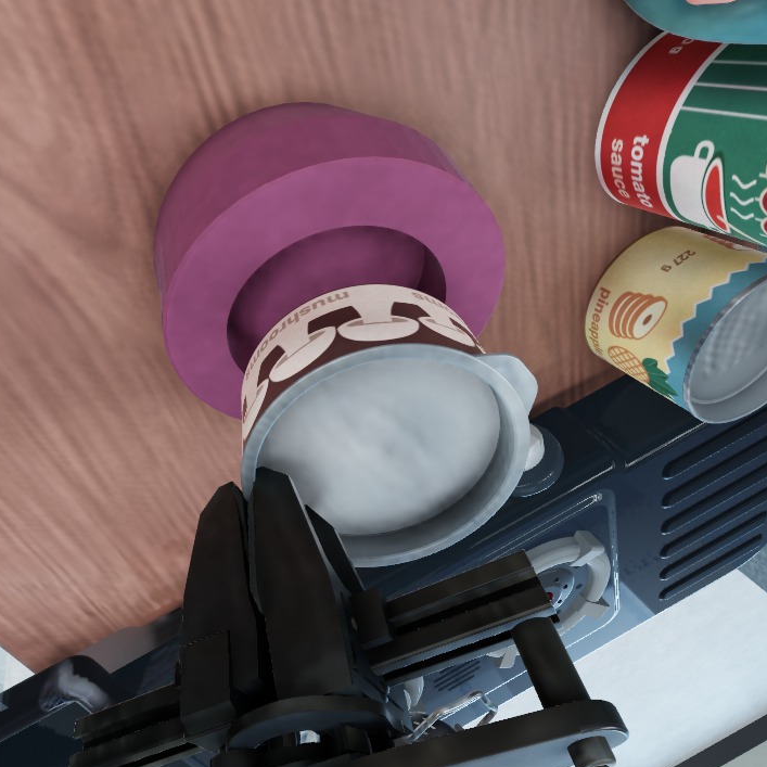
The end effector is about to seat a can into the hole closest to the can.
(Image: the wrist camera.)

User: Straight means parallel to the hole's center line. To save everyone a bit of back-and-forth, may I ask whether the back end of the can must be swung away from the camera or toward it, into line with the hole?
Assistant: Away
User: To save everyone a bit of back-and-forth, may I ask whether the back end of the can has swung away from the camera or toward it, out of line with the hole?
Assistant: Toward
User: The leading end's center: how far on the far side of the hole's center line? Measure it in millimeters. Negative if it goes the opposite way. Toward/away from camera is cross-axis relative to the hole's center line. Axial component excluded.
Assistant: 1.4
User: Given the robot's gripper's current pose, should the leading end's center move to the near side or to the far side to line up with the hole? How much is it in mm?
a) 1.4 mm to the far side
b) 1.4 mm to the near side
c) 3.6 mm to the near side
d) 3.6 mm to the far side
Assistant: b
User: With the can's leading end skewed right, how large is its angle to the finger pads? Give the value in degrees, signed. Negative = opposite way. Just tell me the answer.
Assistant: -1
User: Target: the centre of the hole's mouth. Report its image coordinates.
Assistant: (337, 323)
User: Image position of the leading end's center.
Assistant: (360, 393)
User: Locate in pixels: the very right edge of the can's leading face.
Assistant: (477, 352)
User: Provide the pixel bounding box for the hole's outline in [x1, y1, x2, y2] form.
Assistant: [226, 225, 445, 396]
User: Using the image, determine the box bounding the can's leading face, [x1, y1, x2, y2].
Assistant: [241, 282, 478, 481]
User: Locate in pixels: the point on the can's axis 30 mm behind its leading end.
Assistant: (385, 466)
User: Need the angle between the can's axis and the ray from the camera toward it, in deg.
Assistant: 36°
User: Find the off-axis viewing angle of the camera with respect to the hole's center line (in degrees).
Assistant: 46°
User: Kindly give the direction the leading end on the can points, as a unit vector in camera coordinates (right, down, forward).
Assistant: [-0.08, -0.56, 0.83]
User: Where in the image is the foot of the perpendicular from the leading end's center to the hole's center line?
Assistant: (362, 389)
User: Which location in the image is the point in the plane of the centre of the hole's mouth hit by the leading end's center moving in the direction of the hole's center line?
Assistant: (336, 327)
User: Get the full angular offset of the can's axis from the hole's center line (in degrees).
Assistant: 16°
